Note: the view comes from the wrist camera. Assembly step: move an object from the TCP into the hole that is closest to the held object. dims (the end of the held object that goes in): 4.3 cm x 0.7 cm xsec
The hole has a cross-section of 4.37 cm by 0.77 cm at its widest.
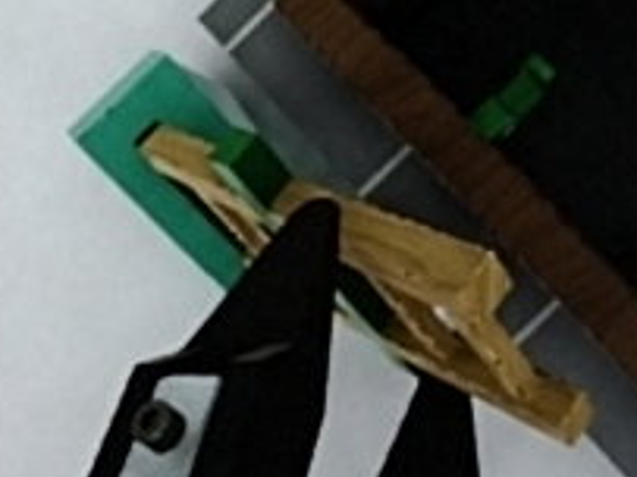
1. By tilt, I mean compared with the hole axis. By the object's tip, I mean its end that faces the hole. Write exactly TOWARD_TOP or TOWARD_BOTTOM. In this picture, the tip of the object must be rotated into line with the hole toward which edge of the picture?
TOWARD_BOTTOM

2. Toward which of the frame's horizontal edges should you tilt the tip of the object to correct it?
Toward the bottom edge

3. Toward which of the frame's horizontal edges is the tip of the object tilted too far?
Toward the top edge

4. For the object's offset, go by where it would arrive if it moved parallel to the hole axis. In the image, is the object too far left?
Yes

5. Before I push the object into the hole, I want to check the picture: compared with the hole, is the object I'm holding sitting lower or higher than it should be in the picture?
higher

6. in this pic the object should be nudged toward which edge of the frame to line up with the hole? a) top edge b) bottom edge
b

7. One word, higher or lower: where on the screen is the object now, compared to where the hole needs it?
higher

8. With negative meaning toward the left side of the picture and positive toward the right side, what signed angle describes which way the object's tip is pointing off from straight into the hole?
-11°

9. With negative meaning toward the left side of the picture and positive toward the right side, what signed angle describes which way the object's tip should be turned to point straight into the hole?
+11°

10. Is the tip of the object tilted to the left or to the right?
The tip is tilted to the left.
